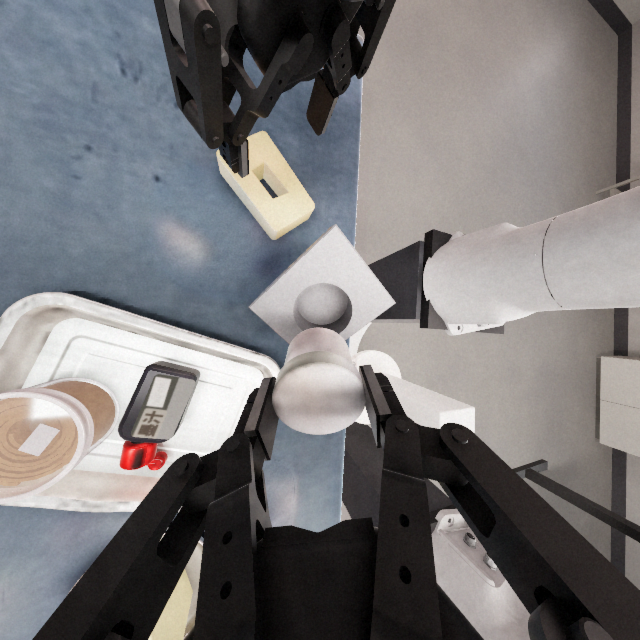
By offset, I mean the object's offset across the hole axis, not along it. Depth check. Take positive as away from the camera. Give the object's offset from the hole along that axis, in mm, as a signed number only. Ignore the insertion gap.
+21
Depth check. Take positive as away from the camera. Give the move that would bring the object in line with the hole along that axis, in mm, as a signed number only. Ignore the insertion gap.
-21
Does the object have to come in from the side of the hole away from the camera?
Yes
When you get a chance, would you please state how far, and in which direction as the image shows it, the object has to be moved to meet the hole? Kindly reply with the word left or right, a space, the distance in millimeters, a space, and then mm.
right 5 mm
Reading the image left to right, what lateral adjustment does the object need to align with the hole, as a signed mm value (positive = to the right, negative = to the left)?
+5 mm
